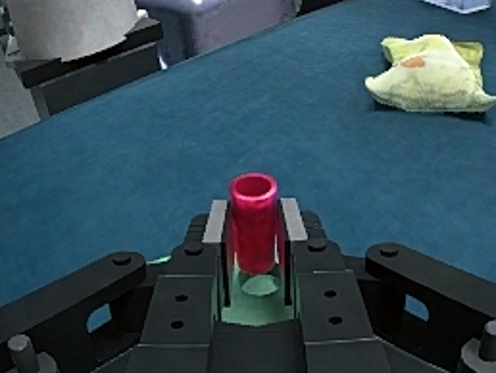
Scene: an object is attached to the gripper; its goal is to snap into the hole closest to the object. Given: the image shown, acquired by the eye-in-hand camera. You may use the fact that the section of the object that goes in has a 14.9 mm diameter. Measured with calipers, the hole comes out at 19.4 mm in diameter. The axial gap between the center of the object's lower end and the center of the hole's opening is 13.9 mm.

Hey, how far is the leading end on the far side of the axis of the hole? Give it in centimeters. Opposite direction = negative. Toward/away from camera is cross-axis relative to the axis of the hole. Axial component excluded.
-0.41
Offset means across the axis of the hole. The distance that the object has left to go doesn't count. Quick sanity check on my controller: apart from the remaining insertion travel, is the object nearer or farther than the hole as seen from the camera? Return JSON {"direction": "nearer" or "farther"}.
{"direction": "nearer"}
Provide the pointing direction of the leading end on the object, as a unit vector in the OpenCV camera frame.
[0.02, 0.92, 0.38]
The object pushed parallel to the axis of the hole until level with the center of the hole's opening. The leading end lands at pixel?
[259, 284]
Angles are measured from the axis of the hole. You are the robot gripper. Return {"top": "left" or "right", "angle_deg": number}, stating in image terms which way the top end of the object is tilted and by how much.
{"top": "right", "angle_deg": 5}
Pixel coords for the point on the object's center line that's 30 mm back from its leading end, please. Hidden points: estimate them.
[253, 199]
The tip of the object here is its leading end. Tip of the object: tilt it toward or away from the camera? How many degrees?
Away, 4°
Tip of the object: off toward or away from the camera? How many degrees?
Toward, 4°
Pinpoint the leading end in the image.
[255, 262]
